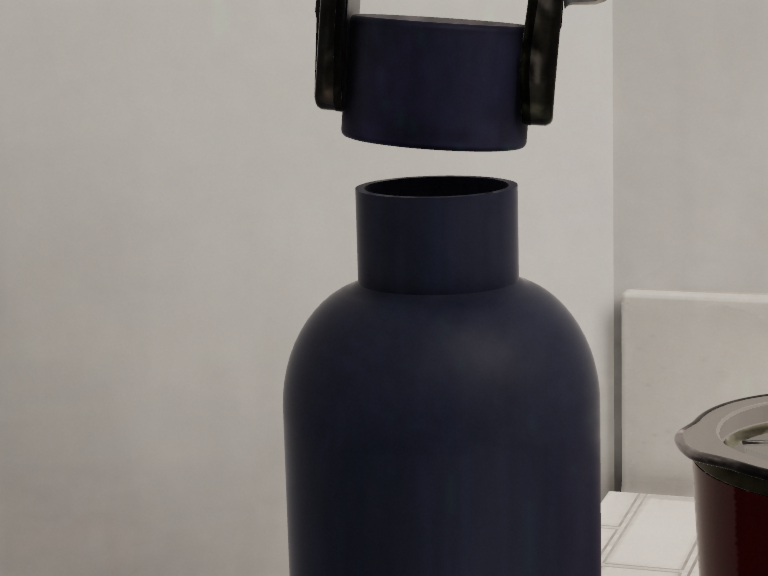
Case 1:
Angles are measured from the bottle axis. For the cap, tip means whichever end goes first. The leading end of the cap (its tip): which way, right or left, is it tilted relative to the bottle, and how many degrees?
Left, 5°
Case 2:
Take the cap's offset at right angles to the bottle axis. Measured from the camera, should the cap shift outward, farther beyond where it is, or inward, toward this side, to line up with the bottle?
Inward
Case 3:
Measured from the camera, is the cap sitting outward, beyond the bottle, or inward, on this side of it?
Outward
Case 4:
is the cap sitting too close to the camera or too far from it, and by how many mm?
too far from the camera, 10.3 mm
